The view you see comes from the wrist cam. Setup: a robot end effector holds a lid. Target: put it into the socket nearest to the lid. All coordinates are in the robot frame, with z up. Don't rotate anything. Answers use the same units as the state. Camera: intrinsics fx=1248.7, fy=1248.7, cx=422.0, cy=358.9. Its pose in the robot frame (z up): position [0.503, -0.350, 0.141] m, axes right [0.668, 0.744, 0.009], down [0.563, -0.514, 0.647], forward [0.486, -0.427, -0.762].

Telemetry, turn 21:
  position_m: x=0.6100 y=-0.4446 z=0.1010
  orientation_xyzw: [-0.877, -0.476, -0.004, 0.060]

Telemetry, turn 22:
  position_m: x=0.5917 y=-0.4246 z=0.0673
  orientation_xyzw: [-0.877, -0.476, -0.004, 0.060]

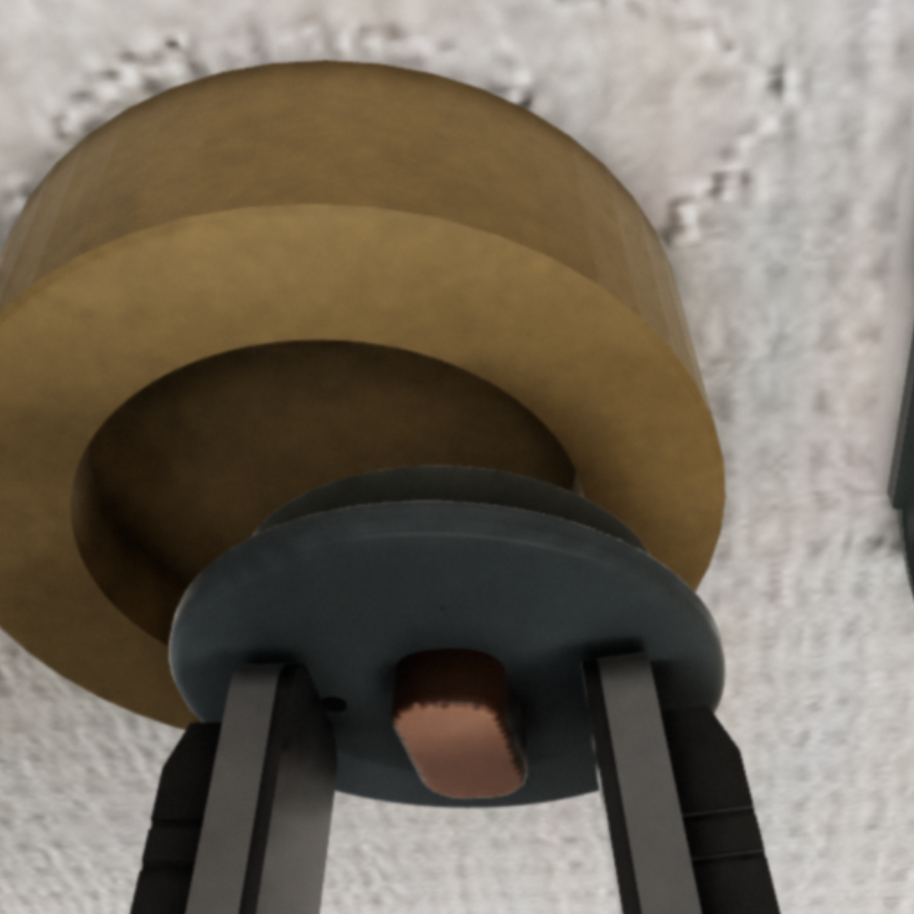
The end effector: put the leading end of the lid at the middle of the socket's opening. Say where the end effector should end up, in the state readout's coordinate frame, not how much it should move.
x=0.5865 y=-0.4398 z=0.0527

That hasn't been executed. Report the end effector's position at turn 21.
x=0.6100 y=-0.4446 z=0.1010

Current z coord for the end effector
0.0673 m
